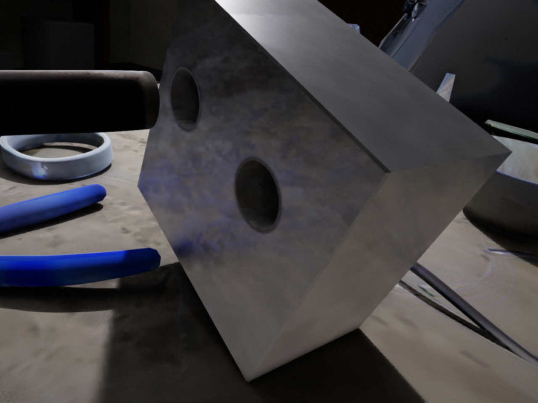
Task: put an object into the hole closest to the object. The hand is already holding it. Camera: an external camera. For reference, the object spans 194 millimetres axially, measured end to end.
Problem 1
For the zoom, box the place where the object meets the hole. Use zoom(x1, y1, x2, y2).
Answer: zoom(0, 0, 310, 310)
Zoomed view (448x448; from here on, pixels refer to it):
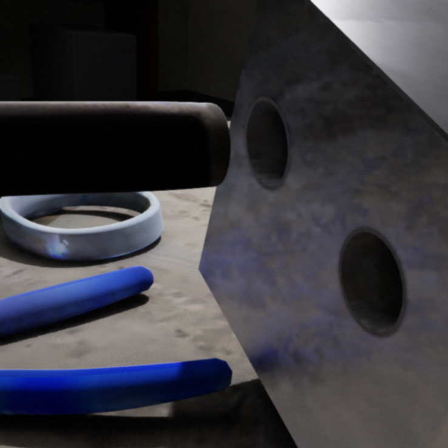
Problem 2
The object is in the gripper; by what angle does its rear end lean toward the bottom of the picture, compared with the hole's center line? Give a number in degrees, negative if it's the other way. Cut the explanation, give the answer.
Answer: 1
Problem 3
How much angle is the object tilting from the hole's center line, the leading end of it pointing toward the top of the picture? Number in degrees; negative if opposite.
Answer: 1
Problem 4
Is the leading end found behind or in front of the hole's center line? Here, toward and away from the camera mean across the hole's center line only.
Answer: behind
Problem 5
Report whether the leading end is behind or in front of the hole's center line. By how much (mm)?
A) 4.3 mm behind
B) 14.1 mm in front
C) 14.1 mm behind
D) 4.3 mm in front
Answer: A
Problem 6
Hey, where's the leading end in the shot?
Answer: (216, 145)
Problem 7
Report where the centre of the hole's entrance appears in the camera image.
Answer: (266, 144)
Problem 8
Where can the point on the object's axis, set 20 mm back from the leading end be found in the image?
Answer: (122, 146)
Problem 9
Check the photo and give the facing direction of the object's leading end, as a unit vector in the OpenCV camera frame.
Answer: [0.79, -0.15, 0.60]
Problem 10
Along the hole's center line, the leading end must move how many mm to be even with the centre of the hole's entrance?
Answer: 10.0 mm
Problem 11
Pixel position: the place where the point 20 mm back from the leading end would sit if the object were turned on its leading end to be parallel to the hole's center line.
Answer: (122, 145)
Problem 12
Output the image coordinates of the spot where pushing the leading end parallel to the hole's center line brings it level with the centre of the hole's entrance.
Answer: (257, 145)
